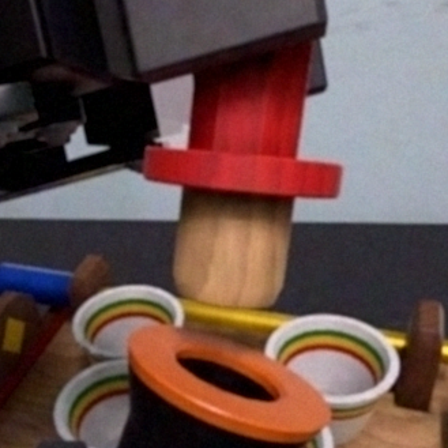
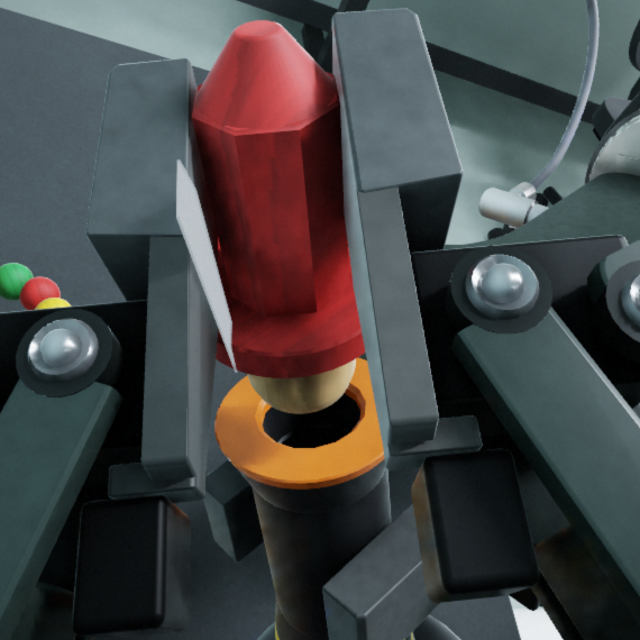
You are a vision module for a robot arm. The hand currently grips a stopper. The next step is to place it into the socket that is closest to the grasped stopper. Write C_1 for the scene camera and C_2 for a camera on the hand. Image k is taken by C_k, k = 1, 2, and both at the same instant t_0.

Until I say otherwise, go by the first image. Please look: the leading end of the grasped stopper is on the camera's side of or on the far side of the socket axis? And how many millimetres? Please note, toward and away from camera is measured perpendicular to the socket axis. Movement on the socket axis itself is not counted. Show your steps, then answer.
The first image: leading end at (224, 296), socket at (228, 370)
The second image: leading end at (302, 376), socket at (310, 409)
Let g be the gap along the axis, d the offset away from the first image's camera, and s the offset to the right in the first image
s ≈ -3.8 mm
In the first image it looks 8.5 mm out along the axis: 0.95 g + 0.32 d + 0.01 s = 8.5
In the second image it looks -0.4 mm across the axis (right is positive): -1.0 d + 0.03 s = -0.4
Solving: g = 8.9 mm, d = 0.3 mm
So: far side, 0.3 mm
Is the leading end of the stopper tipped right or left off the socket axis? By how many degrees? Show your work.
Leading end at (224, 296)
20 mm back along its center line: (244, 138)
If it were straight, that would be at (282, 146)
The difference has a component of 37.7 px left
At about 8.26 px/mm, that's 37.7 / 8.26 = 4.6 mm
Its tail end leans asin(4.6 / 20) = 13° that way, so its leading end points right
So: right, 13°
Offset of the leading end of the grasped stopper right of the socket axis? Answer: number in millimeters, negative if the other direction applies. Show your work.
Leading end at (224, 296), socket at (228, 370)
Gap along the axis ≈ 8.9 mm
Pushed straight in, it lands at (201, 358)
Its miss has a component of 29.5 px left
Scale that way ≈ 7.68 px/mm
Offset = 29.5 / 7.68 = 3.8 mm
So: -3.8
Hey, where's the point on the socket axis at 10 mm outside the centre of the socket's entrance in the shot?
(256, 300)
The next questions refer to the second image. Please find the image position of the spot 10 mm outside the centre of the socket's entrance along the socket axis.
(302, 352)
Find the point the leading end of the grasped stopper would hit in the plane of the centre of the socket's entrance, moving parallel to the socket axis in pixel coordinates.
(310, 427)
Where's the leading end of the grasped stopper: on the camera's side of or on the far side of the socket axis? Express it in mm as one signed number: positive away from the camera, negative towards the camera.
-3.8
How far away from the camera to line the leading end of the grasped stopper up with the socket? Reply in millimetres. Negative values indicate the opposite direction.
3.8
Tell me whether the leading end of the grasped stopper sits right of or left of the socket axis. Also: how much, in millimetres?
left, 0.4 mm
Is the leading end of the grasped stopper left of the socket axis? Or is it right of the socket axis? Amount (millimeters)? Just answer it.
left, 0.4 mm
